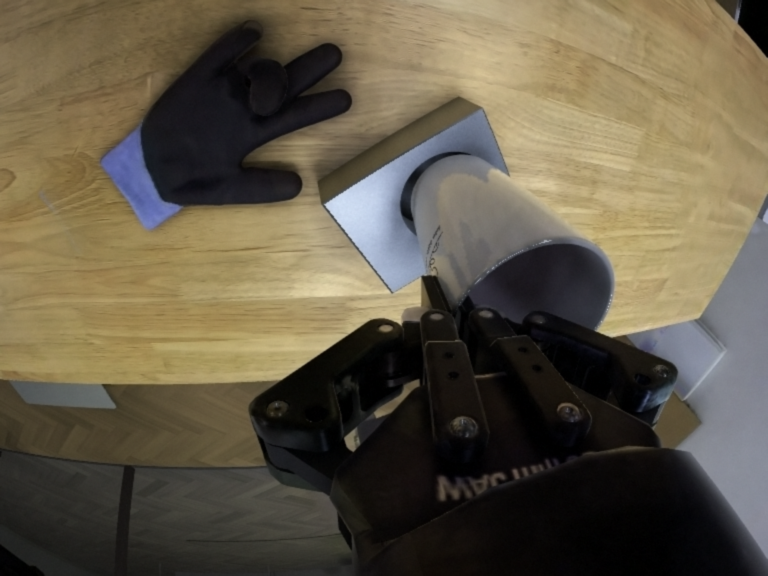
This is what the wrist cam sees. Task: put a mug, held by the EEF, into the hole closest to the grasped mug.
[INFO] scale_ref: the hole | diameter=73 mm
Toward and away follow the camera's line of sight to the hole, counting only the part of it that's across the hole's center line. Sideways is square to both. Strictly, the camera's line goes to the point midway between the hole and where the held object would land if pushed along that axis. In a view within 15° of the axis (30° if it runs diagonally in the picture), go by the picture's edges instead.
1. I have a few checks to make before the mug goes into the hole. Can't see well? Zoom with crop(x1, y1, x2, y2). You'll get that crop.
crop(360, 70, 610, 320)
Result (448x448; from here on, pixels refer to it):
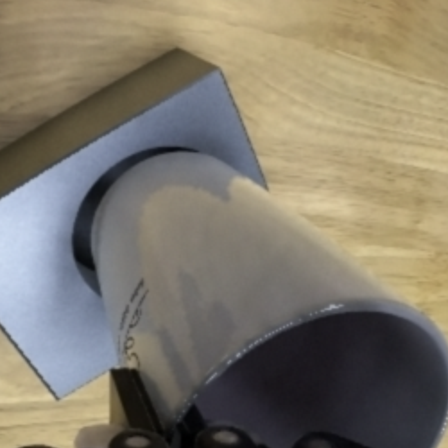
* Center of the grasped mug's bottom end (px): [175, 232]
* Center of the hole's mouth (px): [159, 231]
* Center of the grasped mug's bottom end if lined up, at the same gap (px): [166, 239]
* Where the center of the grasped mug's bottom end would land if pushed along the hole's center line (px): [168, 225]
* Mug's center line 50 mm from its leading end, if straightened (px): [231, 297]

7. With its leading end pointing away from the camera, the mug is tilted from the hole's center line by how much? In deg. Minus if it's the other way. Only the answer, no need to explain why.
6

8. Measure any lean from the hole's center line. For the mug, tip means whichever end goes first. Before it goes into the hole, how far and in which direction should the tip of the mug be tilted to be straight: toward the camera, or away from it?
6° toward the camera

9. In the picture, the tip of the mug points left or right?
right

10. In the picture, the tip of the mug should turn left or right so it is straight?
left

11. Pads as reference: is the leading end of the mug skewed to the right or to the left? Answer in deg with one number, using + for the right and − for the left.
-4
